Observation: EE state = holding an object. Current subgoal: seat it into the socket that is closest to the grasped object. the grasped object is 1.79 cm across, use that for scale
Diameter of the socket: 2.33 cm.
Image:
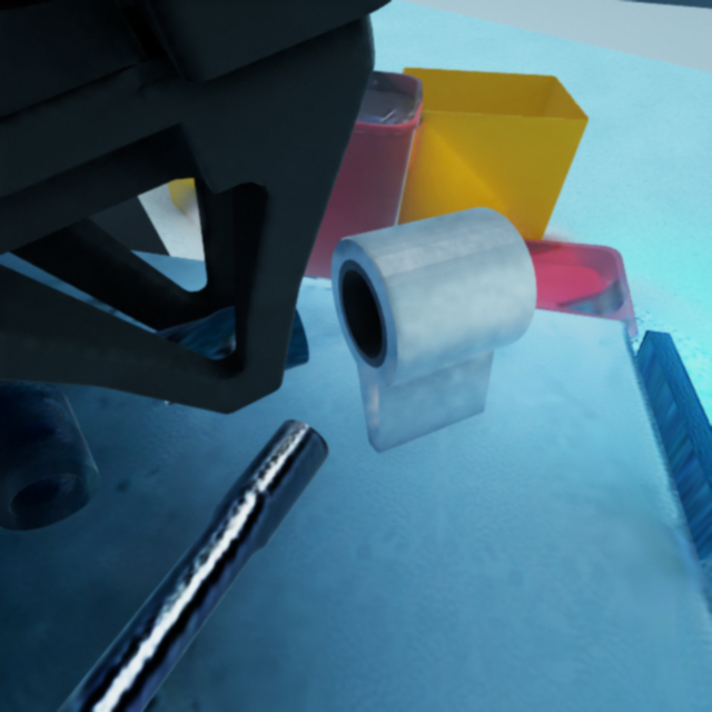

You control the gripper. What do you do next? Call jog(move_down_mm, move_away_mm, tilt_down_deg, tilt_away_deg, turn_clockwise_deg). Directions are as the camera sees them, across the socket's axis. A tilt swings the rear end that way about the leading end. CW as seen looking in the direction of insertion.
jog(1.4, 1.8, -2, -1, 0)

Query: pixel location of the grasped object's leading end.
(295, 327)

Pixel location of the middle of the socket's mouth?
(360, 314)

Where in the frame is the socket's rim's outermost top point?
(348, 270)

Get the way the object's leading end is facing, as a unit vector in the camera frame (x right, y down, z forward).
[0.90, -0.31, 0.30]

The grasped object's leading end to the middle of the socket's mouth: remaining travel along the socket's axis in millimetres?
17.7 mm

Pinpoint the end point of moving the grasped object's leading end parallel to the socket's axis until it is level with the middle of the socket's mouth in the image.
(361, 308)

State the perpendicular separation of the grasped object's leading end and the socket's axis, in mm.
2.3 mm

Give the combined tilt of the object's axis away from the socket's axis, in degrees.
2°
